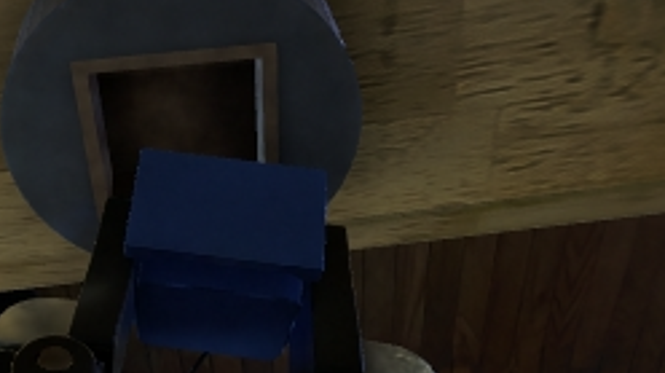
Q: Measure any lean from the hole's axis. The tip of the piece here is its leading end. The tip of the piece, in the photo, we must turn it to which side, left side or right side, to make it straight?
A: left

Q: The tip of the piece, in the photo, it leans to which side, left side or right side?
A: right

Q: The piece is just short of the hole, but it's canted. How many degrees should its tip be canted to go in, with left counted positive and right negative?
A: +10.5°

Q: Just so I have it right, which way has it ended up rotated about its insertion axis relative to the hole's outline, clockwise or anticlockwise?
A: Clockwise

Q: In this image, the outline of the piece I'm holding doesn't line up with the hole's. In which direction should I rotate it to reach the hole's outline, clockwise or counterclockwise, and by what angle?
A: Counterclockwise, 8.0°.

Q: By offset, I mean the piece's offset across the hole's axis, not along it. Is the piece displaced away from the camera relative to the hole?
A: Yes

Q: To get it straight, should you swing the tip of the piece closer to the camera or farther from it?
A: farther

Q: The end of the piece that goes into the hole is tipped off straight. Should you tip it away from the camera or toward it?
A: away

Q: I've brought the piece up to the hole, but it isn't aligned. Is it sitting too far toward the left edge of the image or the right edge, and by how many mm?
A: The right edge, 7.4 mm

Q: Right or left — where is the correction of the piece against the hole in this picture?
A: Left

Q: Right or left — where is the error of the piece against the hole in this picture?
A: Right
